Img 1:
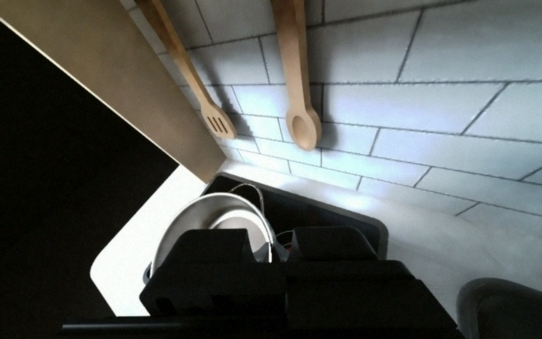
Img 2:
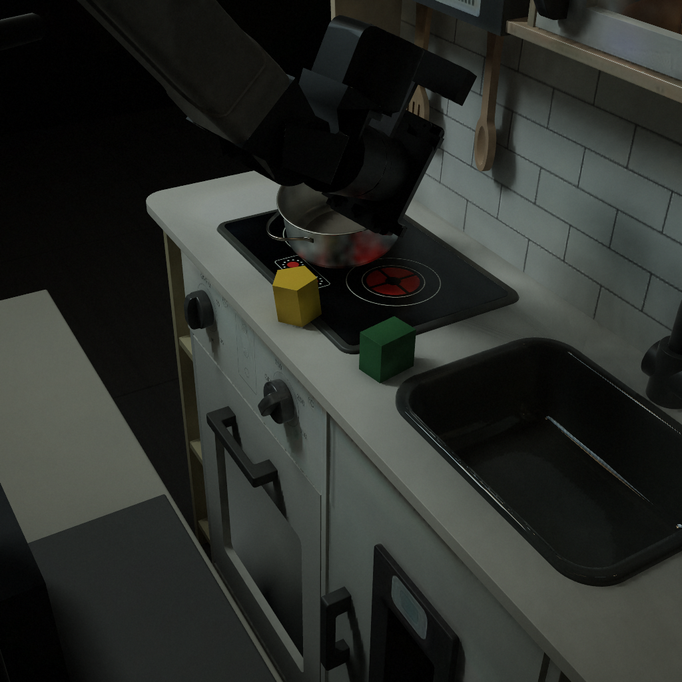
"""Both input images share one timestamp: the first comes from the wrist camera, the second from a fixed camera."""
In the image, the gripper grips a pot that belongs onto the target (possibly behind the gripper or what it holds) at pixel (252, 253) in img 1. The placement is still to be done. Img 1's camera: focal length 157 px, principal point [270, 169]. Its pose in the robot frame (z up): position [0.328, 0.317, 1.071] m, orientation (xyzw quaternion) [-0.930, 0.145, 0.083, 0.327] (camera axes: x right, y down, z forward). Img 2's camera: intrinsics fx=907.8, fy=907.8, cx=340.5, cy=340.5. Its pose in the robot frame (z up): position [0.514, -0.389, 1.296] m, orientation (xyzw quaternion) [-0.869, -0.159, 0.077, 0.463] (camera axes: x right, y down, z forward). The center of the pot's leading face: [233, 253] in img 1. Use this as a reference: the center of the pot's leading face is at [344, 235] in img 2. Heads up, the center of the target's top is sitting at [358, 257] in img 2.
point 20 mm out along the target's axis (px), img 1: [246, 250]
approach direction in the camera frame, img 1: [0.25, 0.58, 0.77]
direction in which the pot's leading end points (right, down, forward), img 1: [0.21, 0.39, 0.90]
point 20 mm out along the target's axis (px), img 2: [358, 239]
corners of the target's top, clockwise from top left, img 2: [222, 224], [364, 190], [512, 294], [350, 346]
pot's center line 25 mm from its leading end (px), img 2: [342, 215]
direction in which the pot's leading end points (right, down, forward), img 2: [0.09, 0.69, 0.72]
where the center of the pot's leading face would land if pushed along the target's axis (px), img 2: [343, 253]
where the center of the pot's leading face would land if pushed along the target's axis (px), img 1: [240, 256]
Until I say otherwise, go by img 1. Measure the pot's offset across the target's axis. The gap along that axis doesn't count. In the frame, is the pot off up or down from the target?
down
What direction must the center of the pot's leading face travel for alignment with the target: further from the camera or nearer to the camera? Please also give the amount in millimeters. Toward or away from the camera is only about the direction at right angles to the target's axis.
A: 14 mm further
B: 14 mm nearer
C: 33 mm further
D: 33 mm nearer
B
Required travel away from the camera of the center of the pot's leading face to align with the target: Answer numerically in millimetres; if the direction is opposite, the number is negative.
-14
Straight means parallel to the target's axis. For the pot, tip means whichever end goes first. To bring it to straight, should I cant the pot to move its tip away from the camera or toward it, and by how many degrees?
Tip toward the camera, 7°
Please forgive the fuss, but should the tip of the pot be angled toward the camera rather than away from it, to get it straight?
Yes
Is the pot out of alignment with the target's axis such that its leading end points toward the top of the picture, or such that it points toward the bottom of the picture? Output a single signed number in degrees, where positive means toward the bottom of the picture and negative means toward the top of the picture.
-12
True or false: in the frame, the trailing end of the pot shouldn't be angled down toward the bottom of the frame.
True
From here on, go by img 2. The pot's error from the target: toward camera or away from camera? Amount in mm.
Away from camera, 6 mm.
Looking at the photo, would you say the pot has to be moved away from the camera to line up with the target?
No
